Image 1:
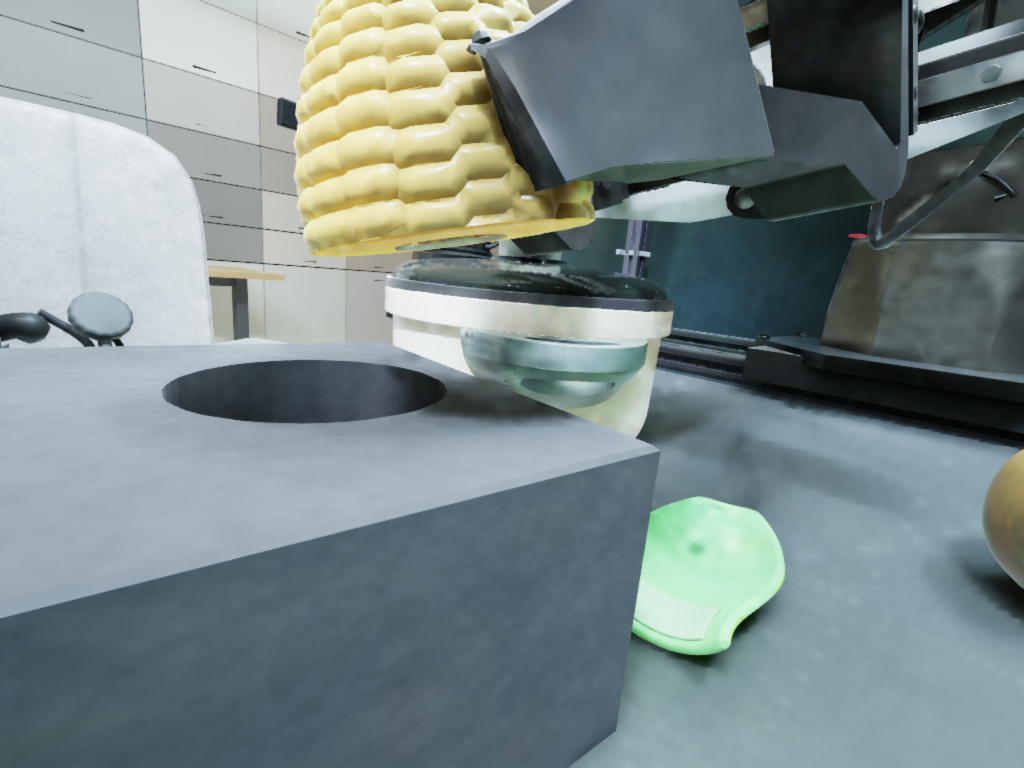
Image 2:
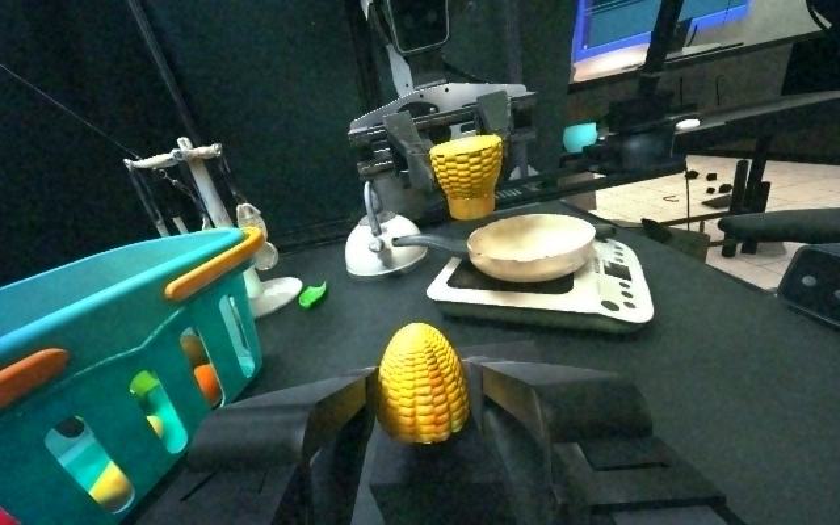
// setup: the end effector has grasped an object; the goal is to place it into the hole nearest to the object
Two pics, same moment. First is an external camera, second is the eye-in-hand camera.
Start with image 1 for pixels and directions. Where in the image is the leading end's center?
(456, 243)
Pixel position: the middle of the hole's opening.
(318, 384)
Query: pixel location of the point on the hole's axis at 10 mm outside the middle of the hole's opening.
(318, 323)
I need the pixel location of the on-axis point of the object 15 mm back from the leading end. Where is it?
(439, 128)
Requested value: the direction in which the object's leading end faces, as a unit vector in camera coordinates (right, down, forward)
[0.12, 0.96, 0.24]
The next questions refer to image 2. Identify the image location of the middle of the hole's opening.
(471, 415)
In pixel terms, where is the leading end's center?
(423, 407)
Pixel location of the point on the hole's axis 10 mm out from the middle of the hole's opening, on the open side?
(469, 400)
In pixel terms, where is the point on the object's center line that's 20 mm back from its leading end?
(419, 366)
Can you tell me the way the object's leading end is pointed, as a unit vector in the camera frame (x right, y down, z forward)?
[0.08, 0.97, 0.25]
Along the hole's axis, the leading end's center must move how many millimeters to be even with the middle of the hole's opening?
23.9 mm
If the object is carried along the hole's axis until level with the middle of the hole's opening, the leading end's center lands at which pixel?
(433, 444)
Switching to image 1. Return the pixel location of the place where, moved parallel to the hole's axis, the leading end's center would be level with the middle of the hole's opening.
(446, 405)
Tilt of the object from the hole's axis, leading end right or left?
Right
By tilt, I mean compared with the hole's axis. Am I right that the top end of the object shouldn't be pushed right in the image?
No
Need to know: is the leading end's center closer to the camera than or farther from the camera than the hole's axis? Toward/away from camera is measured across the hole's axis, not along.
Closer
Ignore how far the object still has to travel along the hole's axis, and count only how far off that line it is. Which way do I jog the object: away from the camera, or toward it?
away
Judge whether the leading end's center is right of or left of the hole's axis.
Right
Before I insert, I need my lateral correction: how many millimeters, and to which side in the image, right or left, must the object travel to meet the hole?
19.8 mm, left
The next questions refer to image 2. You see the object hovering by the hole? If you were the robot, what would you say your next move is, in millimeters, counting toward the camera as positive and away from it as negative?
-9.7 mm
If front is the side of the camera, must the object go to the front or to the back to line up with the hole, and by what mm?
To the back, 9.7 mm.
